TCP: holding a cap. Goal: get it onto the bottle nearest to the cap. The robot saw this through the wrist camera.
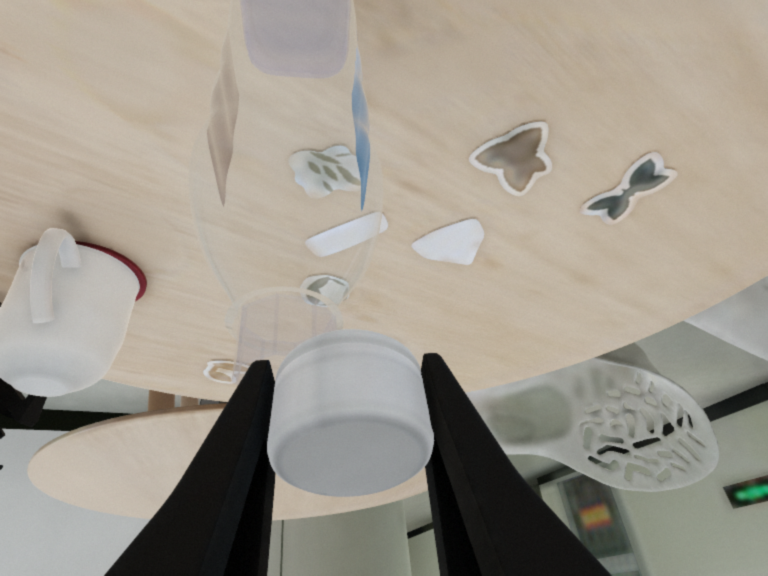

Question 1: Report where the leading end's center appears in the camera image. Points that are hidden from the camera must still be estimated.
(349, 373)

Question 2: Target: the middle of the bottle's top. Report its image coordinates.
(285, 376)

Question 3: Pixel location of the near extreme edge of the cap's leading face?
(353, 324)

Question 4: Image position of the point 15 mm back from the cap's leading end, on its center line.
(351, 431)

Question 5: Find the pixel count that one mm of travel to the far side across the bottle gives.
1.7

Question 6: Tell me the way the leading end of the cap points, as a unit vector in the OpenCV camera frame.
[-0.09, -0.65, 0.76]

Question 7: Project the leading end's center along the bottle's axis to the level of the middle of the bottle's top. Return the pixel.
(348, 348)

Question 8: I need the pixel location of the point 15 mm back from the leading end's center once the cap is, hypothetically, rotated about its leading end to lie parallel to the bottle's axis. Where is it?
(352, 439)

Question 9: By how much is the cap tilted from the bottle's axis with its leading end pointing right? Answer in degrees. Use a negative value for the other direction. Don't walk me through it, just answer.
2

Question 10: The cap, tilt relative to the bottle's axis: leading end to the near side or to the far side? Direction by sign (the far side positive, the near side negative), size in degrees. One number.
14

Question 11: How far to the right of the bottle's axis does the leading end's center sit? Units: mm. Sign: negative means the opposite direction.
15

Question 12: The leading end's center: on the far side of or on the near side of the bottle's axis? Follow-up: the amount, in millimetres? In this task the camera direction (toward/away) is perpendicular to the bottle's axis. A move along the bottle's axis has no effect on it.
Near side, 14 mm

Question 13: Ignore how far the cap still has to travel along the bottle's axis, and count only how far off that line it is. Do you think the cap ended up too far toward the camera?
Yes

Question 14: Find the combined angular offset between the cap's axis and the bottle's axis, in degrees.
14 degrees
